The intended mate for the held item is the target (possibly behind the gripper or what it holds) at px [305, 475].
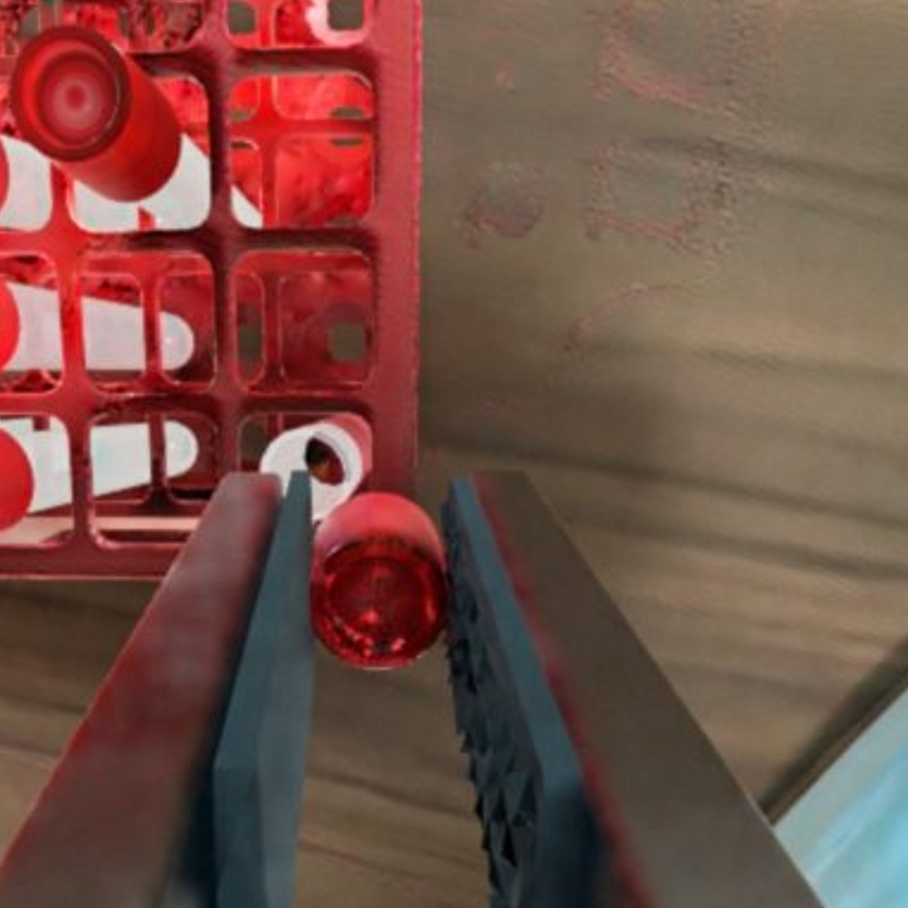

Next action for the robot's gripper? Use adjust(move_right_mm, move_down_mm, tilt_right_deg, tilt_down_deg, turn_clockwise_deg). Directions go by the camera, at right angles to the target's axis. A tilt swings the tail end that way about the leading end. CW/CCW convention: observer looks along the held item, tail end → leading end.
adjust(-8.9, -8.1, -4, -8, 0)
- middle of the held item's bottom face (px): (376, 554)
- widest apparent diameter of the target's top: 95 px
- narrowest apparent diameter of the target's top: 92 px
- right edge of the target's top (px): (353, 475)
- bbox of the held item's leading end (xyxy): [312, 492, 439, 613]
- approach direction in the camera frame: [0.07, -0.21, 0.98]
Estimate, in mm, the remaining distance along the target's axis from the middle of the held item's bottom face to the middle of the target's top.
Hard to tell when looking along the axis: probably 1 to 13 mm. A side view would help.
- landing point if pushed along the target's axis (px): (379, 542)
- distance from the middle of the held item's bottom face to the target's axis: 12 mm
